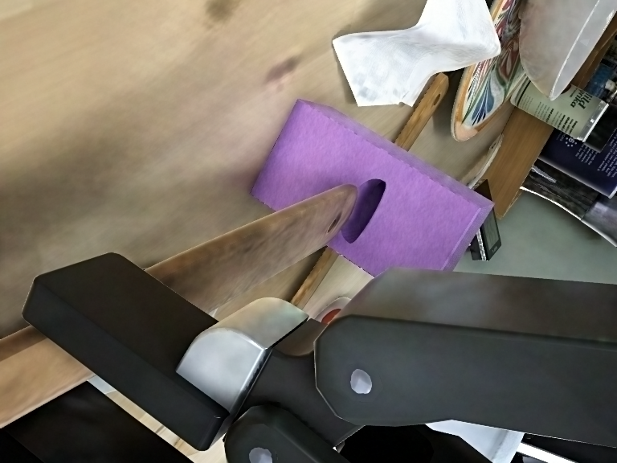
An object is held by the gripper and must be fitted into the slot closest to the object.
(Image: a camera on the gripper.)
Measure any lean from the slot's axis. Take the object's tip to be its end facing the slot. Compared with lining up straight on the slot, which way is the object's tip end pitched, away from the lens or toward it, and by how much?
Away from the lens, 2°

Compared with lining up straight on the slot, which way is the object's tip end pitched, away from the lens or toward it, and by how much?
Away from the lens, 2°

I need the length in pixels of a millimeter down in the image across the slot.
2.5

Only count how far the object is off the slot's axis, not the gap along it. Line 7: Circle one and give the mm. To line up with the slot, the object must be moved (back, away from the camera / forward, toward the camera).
Forward, toward the camera, 8.1 mm

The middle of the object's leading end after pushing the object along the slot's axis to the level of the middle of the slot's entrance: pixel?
(341, 209)

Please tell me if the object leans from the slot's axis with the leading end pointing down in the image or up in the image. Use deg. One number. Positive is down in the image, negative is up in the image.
-5

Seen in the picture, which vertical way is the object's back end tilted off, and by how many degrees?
Down, 5°

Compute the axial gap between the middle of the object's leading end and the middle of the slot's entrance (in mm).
2.1

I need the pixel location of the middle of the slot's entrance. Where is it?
(360, 208)

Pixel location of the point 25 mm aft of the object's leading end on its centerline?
(319, 219)

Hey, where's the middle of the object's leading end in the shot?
(339, 209)

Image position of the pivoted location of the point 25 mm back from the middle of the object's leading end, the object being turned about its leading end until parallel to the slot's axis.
(316, 213)
